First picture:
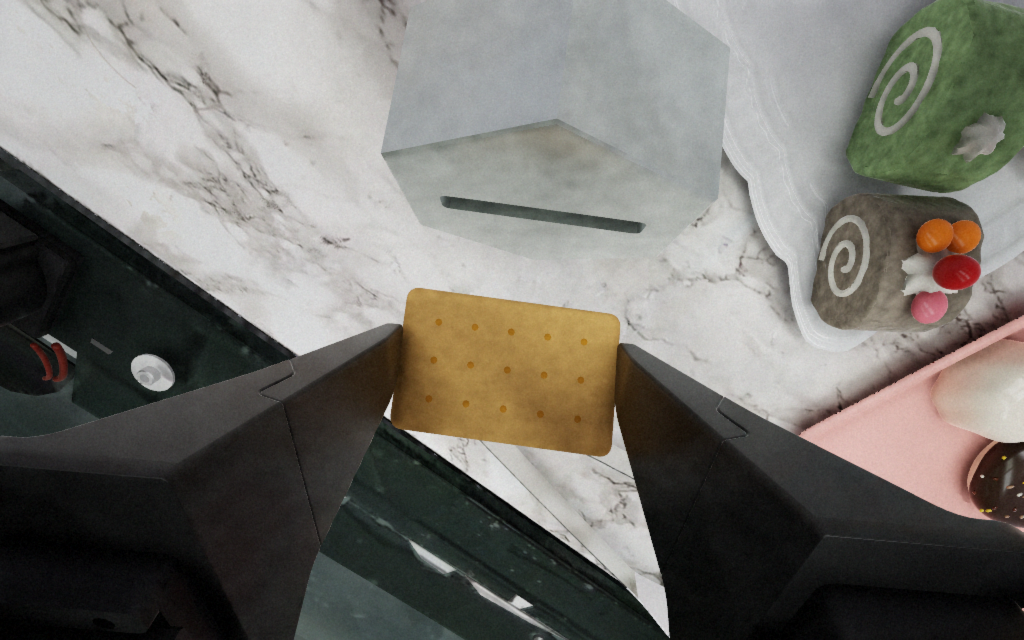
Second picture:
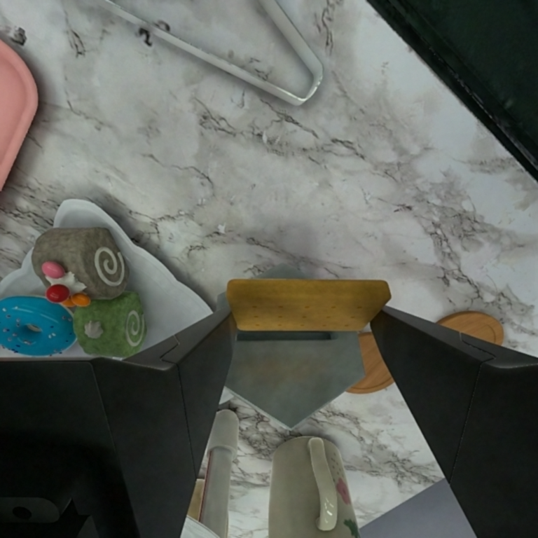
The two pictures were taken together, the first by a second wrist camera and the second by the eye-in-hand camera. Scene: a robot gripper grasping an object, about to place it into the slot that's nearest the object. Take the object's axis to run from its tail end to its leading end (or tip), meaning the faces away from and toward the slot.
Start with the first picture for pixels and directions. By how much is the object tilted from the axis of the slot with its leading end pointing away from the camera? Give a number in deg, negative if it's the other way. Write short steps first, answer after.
If it were straight, the object would be seen about 79° from end-on
It's seen about 80° from end-on
Its tail end leans 80 - 79 = 1° away from the camera, so its leading end points toward the camera
=> -1
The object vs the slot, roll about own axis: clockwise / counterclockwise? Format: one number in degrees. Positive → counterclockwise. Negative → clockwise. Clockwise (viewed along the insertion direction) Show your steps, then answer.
Across its leading end, its midline runs from [411, 288] to [617, 315]
Matched to the slot, that would run from [412, 288] to [618, 315]
So it's rolled about 1° clockwise
=> -1
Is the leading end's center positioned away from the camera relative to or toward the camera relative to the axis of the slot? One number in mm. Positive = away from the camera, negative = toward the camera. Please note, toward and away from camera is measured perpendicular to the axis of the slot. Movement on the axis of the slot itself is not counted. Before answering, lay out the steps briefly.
The first picture: leading end at [514, 301], slot at [541, 215]
The second picture: leading end at [299, 323], slot at [286, 332]
Let g be the gap along the axis, d the offset away from the first picture's camera, and s the offset to the right in the first picture
s ≈ -4.0 mm
In the first picture it looks 23.8 mm out along the axis: 0.93 g + 0.37 d + 0.01 s = 23.8
In the second picture it looks 5.5 mm out along the axis: 0.3 g + 0.91 d - 0.28 s = 5.5
Solving: g = 27.3 mm, d = -4.2 mm
=> -4.2
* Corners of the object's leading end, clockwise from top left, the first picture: [409, 285], [620, 313], [614, 317], [414, 290]
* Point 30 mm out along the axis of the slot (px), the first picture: [527, 316]
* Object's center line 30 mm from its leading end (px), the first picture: [499, 412]
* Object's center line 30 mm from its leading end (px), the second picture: [309, 295]
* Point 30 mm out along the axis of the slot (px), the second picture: [291, 313]
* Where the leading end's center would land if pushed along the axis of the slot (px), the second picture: [293, 339]
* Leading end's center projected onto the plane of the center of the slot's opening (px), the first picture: [528, 207]
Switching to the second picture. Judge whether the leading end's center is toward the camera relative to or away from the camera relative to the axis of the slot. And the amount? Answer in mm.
Toward, 2.5 mm
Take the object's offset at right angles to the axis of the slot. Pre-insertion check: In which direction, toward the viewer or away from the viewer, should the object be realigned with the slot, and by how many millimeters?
Away from the viewer, 2.5 mm
